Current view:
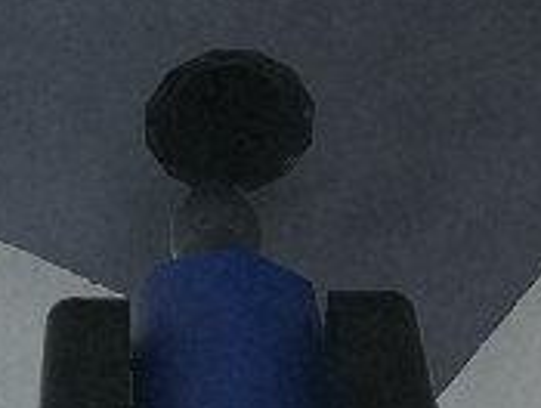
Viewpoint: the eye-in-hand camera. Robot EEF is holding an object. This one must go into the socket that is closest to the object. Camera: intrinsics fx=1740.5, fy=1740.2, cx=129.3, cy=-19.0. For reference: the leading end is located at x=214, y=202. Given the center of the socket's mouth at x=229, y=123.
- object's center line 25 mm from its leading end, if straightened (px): x=234, y=389

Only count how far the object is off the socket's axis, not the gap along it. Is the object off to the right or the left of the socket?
It's off to the left.

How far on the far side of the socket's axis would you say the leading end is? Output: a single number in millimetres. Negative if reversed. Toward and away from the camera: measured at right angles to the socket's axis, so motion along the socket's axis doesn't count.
6.5
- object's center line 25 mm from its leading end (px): x=225, y=389
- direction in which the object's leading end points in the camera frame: [0.01, -0.46, 0.89]
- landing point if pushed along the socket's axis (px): x=212, y=186
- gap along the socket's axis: 2.6 mm
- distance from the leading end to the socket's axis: 6.8 mm
